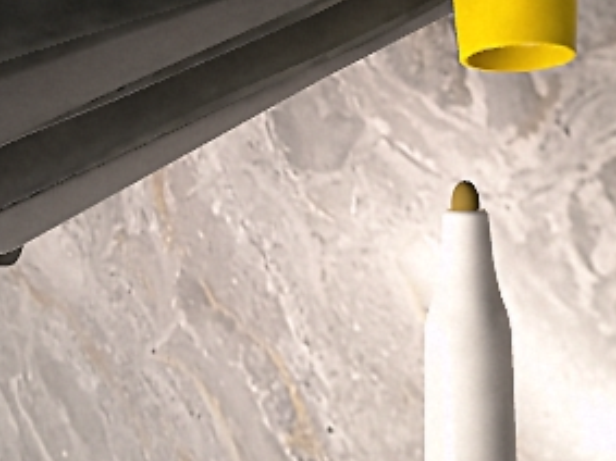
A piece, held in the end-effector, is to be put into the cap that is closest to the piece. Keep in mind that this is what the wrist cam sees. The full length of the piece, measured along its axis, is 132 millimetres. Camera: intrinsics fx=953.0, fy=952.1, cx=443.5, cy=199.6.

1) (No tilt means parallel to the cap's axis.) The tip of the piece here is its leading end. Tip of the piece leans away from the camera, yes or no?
No
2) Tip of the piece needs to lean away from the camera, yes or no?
Yes
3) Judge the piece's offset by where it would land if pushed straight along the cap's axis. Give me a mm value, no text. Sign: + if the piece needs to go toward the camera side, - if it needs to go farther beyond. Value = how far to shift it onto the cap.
-3
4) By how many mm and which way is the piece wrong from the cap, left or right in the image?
5 mm left
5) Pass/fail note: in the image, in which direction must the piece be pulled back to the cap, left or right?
Right
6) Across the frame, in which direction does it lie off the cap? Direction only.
left
